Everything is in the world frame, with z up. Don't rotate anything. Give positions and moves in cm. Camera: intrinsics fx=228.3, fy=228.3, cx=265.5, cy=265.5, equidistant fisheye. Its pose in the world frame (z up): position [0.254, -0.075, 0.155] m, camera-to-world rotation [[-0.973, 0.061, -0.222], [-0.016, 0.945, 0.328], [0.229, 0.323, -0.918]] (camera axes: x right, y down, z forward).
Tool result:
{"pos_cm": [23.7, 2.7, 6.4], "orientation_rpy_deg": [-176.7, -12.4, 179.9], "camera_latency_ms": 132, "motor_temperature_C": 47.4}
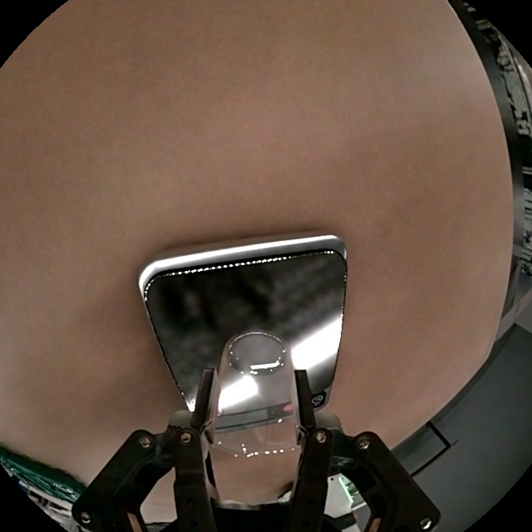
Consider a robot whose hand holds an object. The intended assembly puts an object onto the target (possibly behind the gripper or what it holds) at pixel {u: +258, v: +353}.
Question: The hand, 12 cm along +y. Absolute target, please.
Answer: [23.7, 14.7, 6.4]
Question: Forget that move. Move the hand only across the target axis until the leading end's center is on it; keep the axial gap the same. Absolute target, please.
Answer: [23.3, 4.3, 6.4]
